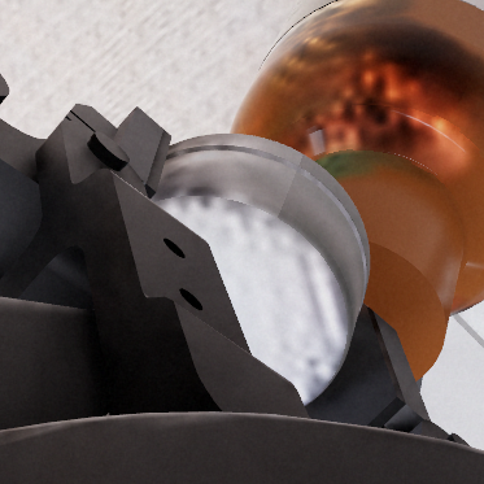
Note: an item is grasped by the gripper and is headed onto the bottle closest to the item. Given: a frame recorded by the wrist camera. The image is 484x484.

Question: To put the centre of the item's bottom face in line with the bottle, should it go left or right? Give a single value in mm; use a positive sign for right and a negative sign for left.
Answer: 19

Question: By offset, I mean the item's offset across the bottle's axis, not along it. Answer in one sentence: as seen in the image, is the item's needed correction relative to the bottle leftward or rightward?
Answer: Its needed correction is rightward.

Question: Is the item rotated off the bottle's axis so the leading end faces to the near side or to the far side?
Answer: Far side

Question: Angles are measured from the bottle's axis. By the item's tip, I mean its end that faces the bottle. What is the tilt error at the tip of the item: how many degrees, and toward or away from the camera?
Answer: 7.0° away from the camera

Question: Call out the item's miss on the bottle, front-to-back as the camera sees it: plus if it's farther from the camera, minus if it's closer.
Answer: -10 mm

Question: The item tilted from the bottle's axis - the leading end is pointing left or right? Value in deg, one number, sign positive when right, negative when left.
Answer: -2.0

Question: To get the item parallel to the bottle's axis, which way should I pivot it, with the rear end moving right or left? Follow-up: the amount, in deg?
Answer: Left, 2.0°
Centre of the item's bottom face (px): [237, 255]
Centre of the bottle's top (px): [339, 321]
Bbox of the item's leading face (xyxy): [109, 132, 369, 363]
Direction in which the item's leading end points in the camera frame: [0.19, -0.54, 0.82]
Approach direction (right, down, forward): [0.25, -0.62, 0.74]
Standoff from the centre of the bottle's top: 5 mm
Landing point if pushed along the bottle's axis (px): [244, 236]
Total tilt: 7.3°
